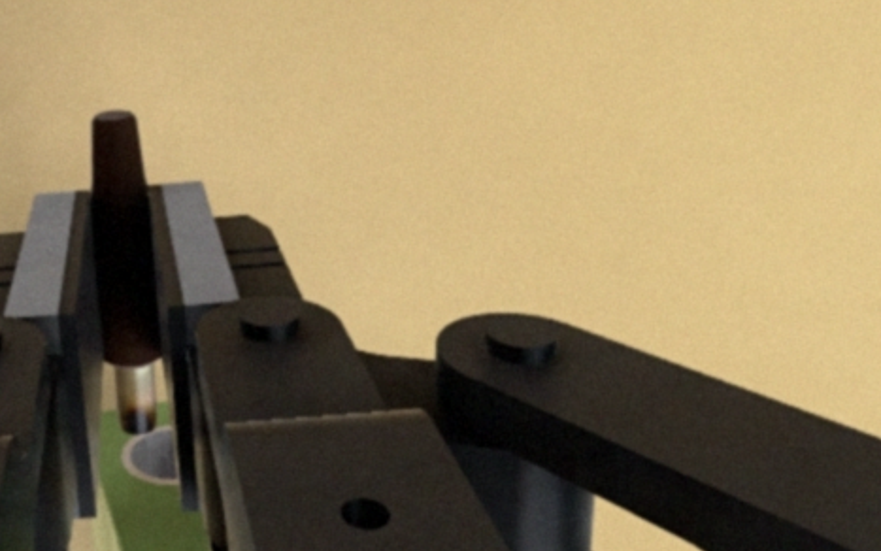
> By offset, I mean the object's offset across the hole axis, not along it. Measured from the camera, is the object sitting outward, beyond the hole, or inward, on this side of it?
Inward
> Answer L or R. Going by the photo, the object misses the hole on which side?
L
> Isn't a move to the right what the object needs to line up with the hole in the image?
Yes
